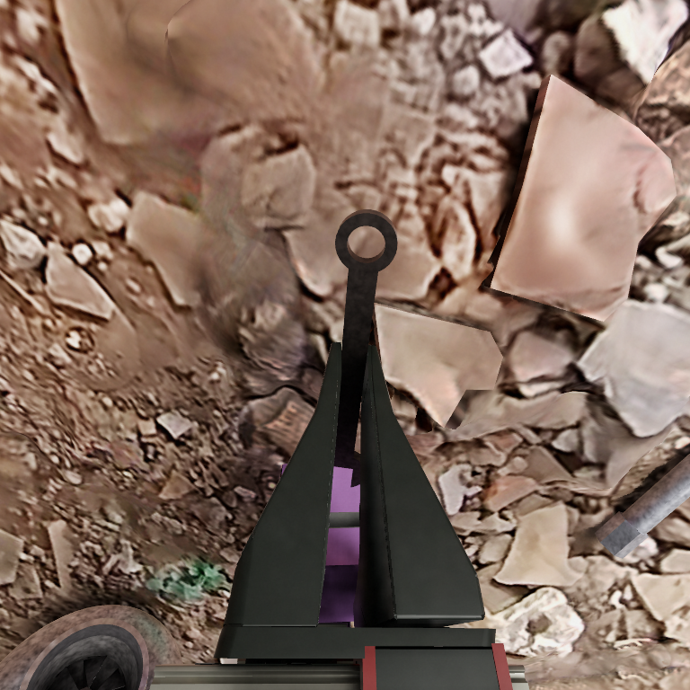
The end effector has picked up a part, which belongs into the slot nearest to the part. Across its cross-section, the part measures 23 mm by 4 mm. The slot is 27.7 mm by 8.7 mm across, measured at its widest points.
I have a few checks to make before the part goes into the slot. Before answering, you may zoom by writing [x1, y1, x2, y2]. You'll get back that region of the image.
[150, 260, 470, 580]
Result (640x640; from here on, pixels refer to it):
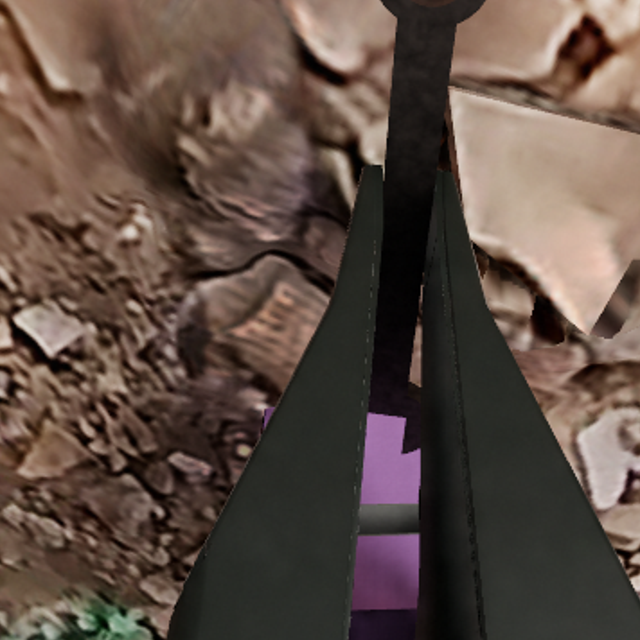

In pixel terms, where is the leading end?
(380, 444)

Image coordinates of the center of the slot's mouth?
(368, 519)

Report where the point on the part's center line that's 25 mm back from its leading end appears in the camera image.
(388, 372)

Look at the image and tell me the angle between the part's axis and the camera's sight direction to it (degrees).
35 degrees

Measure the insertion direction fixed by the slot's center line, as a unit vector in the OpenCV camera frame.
[-0.03, 0.93, 0.36]

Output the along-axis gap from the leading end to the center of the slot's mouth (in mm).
23 mm

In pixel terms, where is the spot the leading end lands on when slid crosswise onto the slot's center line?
(370, 444)

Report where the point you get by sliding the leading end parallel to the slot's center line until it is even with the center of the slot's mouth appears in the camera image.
(378, 519)

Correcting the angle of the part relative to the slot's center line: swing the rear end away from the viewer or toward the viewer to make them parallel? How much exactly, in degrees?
away, 13 degrees

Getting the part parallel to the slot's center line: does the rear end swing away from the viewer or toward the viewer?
away

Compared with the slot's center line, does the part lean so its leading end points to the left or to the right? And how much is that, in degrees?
left, 3 degrees

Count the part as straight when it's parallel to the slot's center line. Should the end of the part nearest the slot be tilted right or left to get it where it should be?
right

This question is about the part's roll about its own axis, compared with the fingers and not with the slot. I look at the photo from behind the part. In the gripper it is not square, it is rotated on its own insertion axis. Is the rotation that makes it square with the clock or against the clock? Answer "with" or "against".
against

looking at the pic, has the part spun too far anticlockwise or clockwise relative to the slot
clockwise

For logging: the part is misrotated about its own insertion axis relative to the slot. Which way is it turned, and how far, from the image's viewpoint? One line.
clockwise 8 degrees

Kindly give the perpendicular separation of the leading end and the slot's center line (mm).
2 mm
